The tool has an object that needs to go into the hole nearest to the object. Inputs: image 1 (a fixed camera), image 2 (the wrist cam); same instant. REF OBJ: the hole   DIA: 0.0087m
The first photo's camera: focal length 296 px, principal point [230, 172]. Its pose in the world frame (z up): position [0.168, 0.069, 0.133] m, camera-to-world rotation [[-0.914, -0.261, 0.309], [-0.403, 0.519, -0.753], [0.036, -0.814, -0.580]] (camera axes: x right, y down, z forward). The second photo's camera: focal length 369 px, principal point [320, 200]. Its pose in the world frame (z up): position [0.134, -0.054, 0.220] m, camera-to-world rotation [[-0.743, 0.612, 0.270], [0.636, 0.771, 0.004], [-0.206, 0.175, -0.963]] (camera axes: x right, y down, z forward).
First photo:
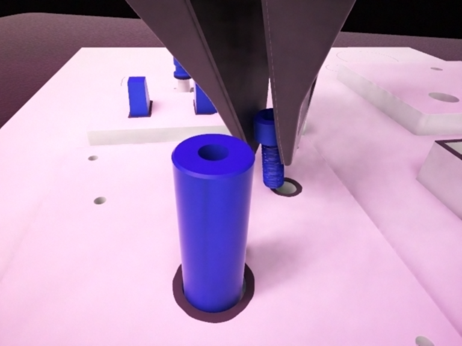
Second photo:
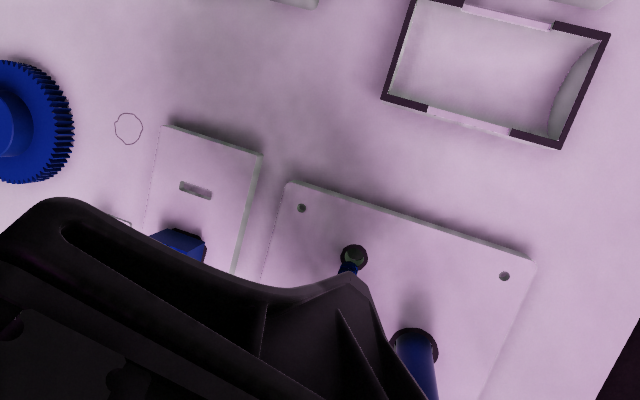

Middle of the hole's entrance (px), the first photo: [285, 186]
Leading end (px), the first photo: [273, 181]
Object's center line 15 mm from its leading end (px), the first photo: [272, 148]
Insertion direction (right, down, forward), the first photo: [-0.04, 0.81, 0.58]
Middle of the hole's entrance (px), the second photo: [354, 257]
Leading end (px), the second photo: [349, 268]
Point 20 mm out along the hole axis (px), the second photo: [348, 274]
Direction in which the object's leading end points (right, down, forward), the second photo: [0.24, -0.31, 0.92]
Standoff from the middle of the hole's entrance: 0.0023 m
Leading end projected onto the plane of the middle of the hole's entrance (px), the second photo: [349, 267]
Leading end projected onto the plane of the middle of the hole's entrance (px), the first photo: [272, 186]
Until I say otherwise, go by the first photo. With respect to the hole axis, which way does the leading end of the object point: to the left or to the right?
Right
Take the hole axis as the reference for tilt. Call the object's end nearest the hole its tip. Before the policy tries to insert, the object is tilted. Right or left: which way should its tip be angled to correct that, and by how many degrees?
Left, 7 degrees
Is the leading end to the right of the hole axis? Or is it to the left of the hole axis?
Left
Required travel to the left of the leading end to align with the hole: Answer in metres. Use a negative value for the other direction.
-0.0047
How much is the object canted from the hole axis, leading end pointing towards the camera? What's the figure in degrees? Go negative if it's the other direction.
-4
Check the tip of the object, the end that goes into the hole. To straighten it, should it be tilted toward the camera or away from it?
Toward the camera
